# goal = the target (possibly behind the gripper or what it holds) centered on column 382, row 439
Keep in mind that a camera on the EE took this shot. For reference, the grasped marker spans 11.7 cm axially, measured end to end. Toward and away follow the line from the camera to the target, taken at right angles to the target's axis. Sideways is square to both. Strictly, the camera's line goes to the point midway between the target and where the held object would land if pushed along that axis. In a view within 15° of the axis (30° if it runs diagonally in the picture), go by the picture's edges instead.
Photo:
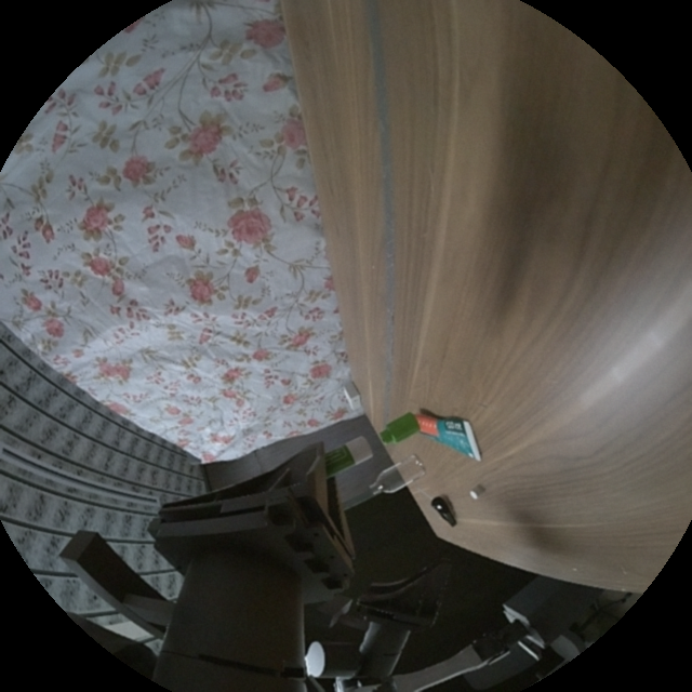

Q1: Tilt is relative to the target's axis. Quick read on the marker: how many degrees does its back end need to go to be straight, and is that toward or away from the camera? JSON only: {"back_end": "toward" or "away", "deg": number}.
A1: {"back_end": "away", "deg": 6.4}
